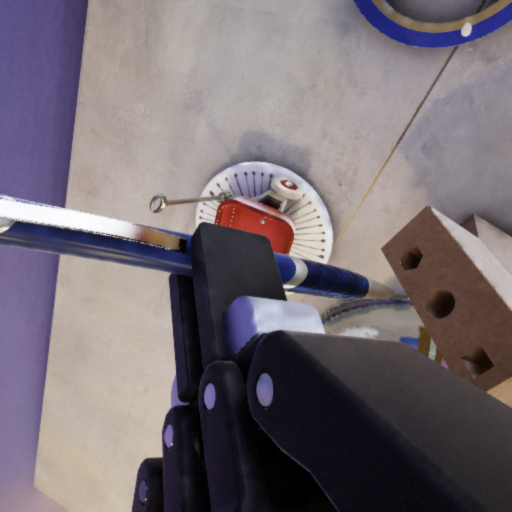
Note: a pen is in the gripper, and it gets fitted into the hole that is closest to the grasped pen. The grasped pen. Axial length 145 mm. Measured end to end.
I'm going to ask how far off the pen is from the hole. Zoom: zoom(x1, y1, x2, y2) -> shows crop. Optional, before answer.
zoom(250, 200, 500, 450)
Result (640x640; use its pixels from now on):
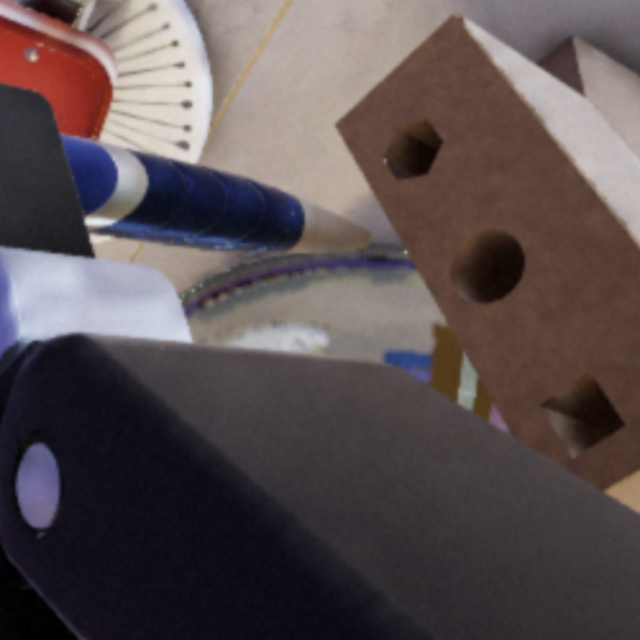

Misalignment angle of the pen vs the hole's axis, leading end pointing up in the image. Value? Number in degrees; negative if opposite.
10

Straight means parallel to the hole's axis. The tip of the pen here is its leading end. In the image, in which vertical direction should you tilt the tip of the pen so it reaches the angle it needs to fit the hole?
Down

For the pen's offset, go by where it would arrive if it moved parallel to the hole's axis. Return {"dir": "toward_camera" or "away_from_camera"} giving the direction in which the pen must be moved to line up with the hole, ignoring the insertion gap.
{"dir": "away_from_camera"}
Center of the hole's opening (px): x=486, y=266
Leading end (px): x=363, y=238
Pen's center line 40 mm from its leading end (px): x=133, y=195
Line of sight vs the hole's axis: 37°
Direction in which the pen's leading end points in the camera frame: [0.86, 0.17, 0.48]
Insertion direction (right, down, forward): [0.81, 0.34, 0.48]
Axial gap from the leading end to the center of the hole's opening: 33.1 mm
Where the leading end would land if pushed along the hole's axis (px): x=502, y=302
